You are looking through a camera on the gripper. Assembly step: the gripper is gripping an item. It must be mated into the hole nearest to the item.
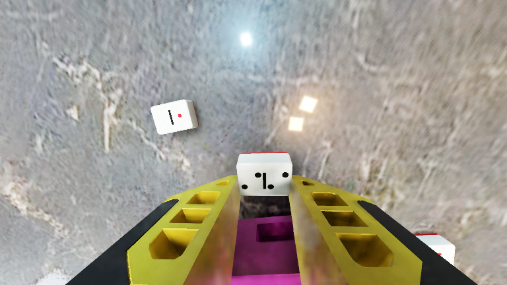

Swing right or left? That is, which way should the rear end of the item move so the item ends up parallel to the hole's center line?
Left

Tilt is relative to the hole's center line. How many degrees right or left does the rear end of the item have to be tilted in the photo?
7° left.
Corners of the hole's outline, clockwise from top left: (256, 224), (298, 220), (302, 239), (256, 242)
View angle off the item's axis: 49°
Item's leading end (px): (264, 188)

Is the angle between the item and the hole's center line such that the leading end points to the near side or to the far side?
Far side

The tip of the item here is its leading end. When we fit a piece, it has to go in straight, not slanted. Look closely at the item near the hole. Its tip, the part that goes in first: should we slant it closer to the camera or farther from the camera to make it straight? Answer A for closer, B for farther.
A
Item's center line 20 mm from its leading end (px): (264, 159)
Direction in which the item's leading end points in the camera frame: [0.05, 0.91, 0.42]
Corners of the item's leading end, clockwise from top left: (242, 181), (287, 181), (290, 196), (239, 196)
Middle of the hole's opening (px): (278, 231)
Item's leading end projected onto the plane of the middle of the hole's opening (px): (271, 231)
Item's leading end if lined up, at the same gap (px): (271, 188)
